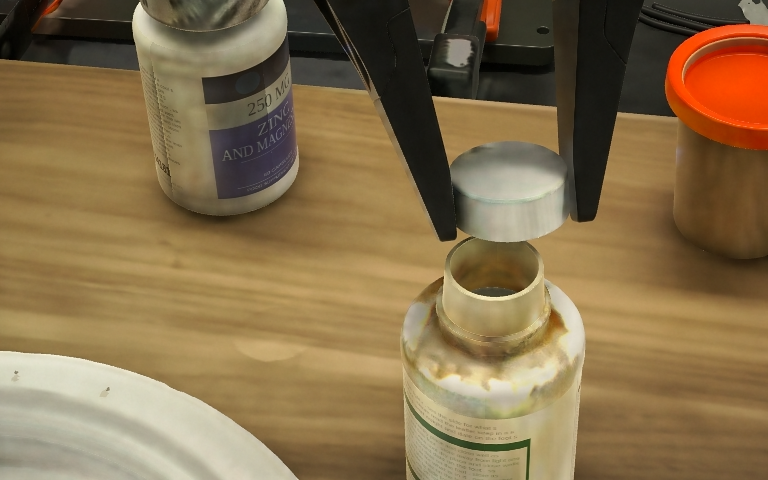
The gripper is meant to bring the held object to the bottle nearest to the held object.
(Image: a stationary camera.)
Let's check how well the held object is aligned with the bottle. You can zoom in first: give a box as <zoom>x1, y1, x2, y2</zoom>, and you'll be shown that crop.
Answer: <zoom>330, 70, 610, 350</zoom>
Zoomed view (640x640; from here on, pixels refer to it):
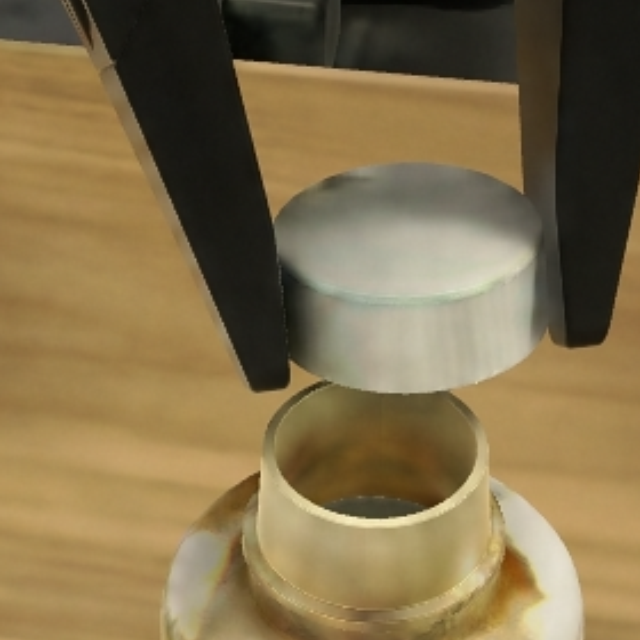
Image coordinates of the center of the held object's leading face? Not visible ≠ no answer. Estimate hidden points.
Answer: [409, 320]
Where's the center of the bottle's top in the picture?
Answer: [375, 446]
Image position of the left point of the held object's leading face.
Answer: [269, 323]
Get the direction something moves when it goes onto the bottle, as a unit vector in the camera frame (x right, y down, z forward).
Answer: [0.03, 0.73, 0.68]
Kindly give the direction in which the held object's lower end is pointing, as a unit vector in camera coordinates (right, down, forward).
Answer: [0.07, 0.83, 0.55]
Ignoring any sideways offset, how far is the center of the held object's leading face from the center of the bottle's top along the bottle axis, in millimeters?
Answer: 3.7 mm
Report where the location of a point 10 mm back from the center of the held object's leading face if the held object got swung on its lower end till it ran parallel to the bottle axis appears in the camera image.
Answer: [411, 243]
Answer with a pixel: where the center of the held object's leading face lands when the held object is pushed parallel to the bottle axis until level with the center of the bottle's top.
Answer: [408, 348]
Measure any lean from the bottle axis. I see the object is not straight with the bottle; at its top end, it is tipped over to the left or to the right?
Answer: It is tipped to the left.
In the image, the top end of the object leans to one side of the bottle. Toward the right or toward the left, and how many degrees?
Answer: Toward the left, 3°
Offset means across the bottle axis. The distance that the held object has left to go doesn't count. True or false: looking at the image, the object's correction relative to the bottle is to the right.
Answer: False
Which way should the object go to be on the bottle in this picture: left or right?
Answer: left
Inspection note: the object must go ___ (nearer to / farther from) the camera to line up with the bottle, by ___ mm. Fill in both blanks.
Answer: Nearer to, 14.1 mm
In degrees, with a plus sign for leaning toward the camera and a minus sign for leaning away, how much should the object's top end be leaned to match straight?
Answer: +9°
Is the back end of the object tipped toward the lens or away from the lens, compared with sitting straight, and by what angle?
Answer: Away from the lens, 9°
